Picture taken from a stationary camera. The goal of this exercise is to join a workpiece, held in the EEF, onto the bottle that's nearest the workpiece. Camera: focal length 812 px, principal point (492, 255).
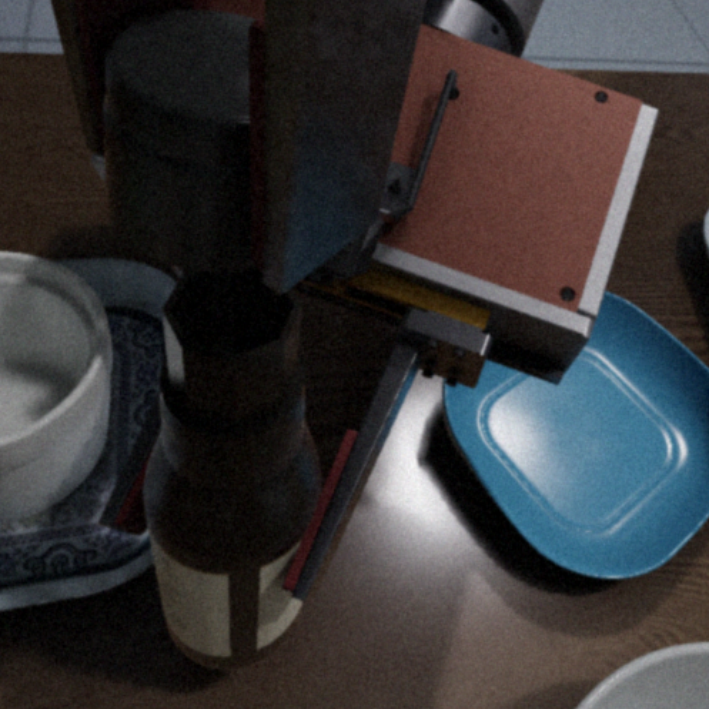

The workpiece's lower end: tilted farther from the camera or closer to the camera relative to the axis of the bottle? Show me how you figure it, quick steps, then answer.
If it were straight, the workpiece would be seen about 45° from end-on
It's seen about 49° from end-on
Its rear end leans 49 - 45 = 4° farther from the camera, so its lower end points closer to the camera
So: closer

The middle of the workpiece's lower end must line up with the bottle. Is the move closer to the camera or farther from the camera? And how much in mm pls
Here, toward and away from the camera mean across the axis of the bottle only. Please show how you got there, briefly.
Lower end at (212, 203), bottle at (233, 307)
Gap along the axis ≈ 31.3 mm
Pushed straight on, it lands at (216, 320)
Its miss has a component of 12.6 px closer to the camera
Scale that way ≈ 4.12 px/mm
Offset = 12.6 / 4.12 = 3.1 mm
So: farther, 3.1 mm

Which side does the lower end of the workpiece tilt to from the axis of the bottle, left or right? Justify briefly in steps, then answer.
Lower end at (212, 203)
20 mm back along its center line: (219, 100)
If it were straight, that would be at (208, 105)
The difference has a component of 11.7 px right
At about 7.24 px/mm, that's 11.7 / 7.24 = 1.6 mm
Its rear end leans asin(1.6 / 20) = 5° that way, so its lower end points left
So: left

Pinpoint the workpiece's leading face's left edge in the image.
(106, 197)

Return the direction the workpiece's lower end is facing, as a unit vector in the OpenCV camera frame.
[-0.28, 0.72, 0.64]

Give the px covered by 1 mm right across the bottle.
5.4

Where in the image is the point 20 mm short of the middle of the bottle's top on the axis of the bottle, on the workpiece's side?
(232, 236)

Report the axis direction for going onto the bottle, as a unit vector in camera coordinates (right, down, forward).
[-0.22, 0.67, 0.71]

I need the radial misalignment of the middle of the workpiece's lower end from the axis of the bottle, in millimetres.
4.4 mm
